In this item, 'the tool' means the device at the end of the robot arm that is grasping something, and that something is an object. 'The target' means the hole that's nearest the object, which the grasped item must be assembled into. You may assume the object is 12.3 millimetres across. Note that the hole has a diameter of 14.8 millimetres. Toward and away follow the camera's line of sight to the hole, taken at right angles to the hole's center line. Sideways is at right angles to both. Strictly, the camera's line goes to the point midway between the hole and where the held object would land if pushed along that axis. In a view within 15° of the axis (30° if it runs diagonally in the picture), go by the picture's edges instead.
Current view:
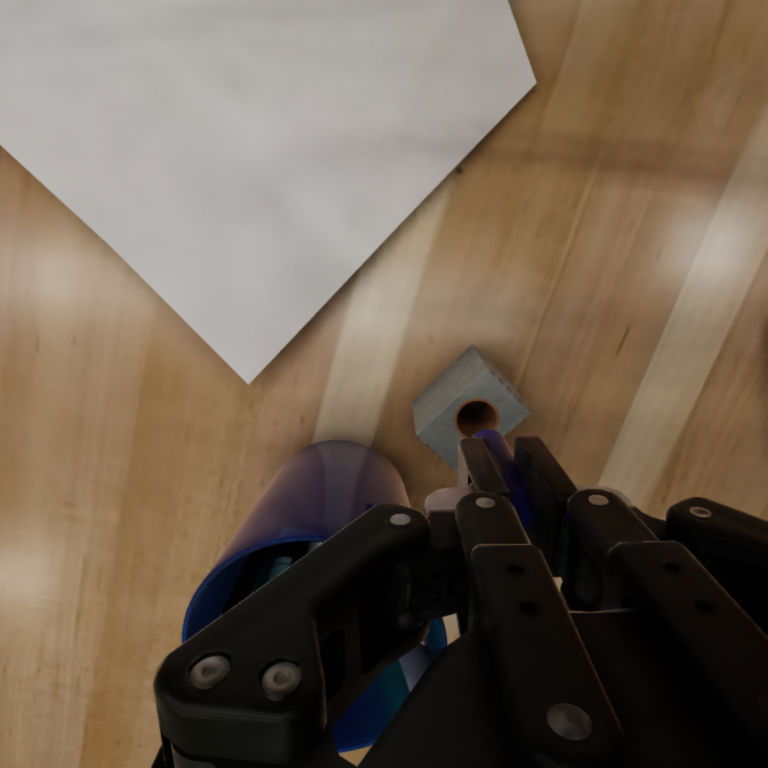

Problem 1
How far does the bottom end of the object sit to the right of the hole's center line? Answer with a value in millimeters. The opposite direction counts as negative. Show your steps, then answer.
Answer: Leading end at (487, 446), hole at (476, 419)
Gap along the axis ≈ 28.7 mm
Pushed straight in, it lands at (474, 415)
Its miss has a component of 0.3 px to the left
Scale that way ≈ 2.72 px/mm
Offset = 0.3 / 2.72 = 0.1 mm
=> -0.1
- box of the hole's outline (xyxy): [456, 401, 496, 438]
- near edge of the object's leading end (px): (480, 429)
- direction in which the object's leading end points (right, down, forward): [0.02, -0.28, 0.96]
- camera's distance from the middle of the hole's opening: 21.8 cm
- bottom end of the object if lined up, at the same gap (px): (489, 451)
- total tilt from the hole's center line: 1 deg
